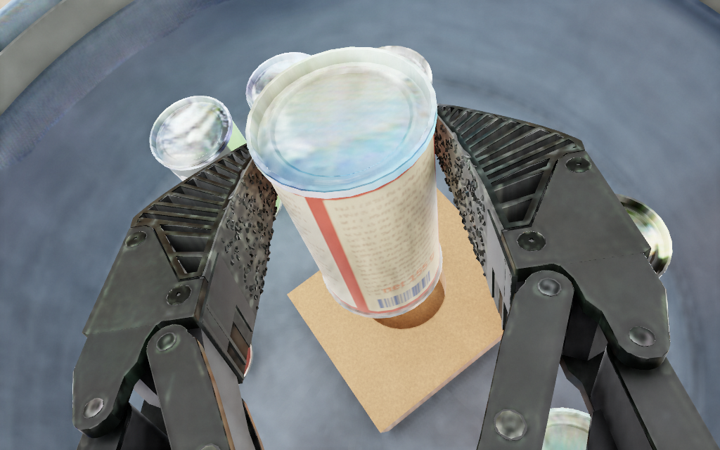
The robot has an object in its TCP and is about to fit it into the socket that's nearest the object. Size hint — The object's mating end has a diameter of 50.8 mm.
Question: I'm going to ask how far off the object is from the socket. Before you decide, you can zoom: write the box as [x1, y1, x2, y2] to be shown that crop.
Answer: [180, 10, 620, 450]
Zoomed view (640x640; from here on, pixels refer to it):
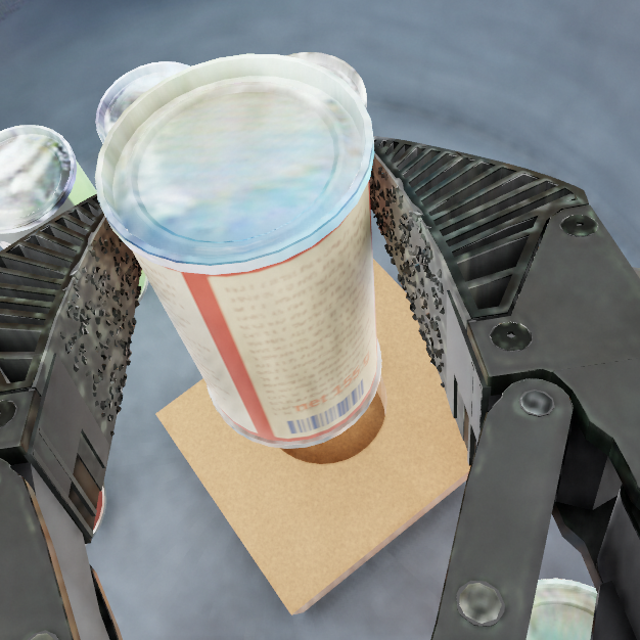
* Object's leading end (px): (292, 364)
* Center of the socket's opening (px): (321, 399)
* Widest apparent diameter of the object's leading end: 175 px
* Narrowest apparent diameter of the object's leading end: 156 px
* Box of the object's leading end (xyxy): [207, 290, 381, 449]
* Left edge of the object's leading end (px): (207, 369)
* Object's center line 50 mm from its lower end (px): (264, 266)
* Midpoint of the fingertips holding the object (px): (249, 170)
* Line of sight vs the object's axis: 28 deg
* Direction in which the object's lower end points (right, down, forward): [0.17, 0.51, 0.84]
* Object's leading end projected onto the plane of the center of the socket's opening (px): (314, 429)
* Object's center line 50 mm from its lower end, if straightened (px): (268, 293)
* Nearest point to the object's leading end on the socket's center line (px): (303, 325)
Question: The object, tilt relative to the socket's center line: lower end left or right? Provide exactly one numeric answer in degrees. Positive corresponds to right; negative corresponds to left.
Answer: 1
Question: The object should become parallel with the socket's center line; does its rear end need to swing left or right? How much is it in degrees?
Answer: Right, 1 deg
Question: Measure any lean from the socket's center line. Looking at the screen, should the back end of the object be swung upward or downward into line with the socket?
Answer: downward
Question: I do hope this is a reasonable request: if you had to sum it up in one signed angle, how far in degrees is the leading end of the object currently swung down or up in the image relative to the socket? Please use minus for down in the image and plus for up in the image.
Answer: -8°
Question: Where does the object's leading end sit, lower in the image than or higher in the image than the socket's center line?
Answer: Lower
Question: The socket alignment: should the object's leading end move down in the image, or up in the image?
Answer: Up
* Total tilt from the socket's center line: 8 deg
